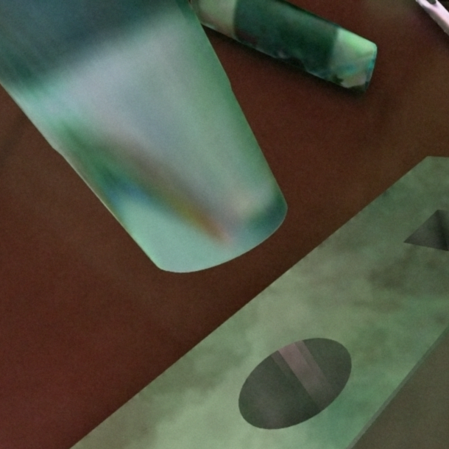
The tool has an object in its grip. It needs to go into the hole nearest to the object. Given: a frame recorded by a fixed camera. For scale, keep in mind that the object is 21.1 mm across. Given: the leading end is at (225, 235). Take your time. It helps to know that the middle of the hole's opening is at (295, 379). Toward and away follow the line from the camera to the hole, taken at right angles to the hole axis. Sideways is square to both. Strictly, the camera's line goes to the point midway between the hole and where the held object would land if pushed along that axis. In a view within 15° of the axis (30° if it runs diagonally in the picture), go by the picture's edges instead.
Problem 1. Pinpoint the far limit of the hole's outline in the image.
(276, 350)

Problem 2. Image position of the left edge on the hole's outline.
(240, 413)

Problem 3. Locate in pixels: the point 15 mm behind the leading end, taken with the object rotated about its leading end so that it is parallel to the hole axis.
(156, 128)

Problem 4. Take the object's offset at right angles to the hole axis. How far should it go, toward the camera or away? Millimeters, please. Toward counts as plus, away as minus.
+1.1 mm

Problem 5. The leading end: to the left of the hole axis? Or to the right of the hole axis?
right

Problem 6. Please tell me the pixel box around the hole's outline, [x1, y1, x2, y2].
[238, 337, 351, 429]

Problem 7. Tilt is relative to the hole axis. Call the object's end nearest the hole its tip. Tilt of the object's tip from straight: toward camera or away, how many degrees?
Toward, 2.7°

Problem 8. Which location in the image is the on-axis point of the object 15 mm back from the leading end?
(155, 128)

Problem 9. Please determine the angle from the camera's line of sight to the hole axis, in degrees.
50.8

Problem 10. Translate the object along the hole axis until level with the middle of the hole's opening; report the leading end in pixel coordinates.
(310, 365)

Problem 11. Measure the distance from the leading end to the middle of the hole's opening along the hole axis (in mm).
28.8

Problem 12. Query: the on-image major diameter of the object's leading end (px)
143

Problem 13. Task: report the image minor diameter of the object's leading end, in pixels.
48
